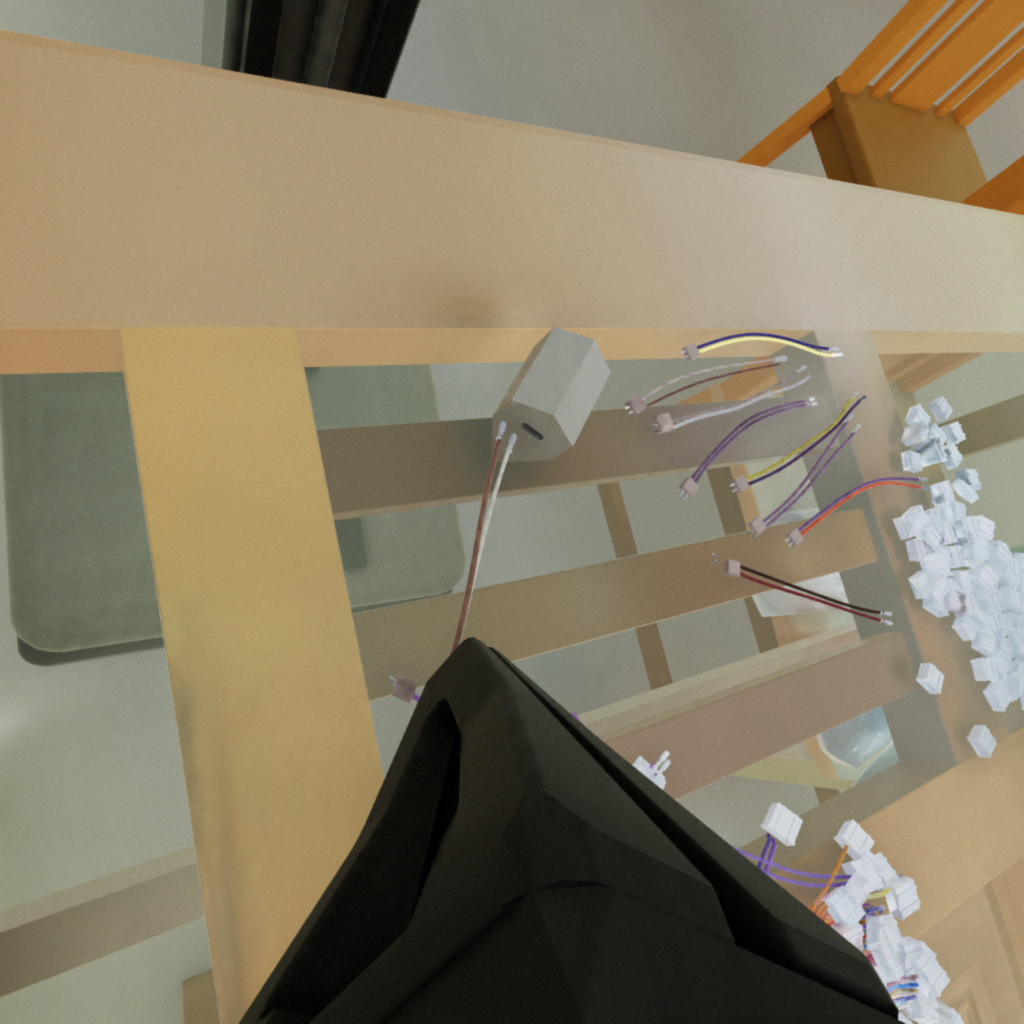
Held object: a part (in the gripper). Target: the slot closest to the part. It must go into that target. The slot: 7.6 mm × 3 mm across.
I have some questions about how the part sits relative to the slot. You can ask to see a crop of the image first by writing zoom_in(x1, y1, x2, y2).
zoom_in(400, 340, 560, 500)
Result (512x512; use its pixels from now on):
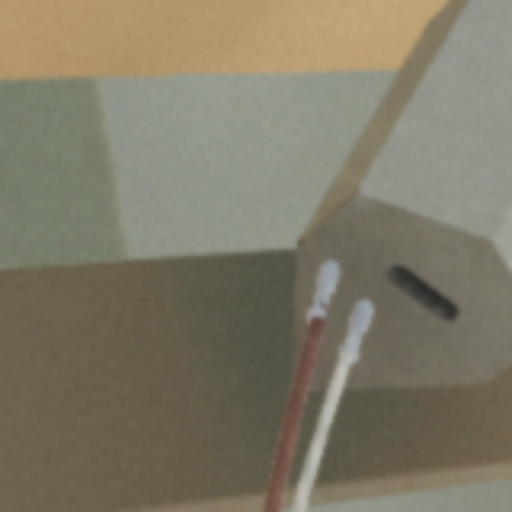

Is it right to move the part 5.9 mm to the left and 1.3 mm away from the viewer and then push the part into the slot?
No. That move goes the wrong way. Swing the part's rear end 10 degrees to the left and 17 degrees away from the viewer, pivoting on its leading end. Roll it 17 degrees anticlockwise, as seen from its rear end. Shift the part 5.9 mm to the right and 1.3 mm away from the viewer. Then guide it straight in.

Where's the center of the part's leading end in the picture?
(348, 283)

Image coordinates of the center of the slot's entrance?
(422, 292)

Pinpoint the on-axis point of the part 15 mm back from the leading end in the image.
(317, 403)

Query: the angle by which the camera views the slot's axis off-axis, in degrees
57

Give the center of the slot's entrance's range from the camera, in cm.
18.5 cm

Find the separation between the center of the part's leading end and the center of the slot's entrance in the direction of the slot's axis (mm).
3.7

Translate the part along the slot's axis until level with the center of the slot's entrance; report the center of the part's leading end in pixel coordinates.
(367, 251)
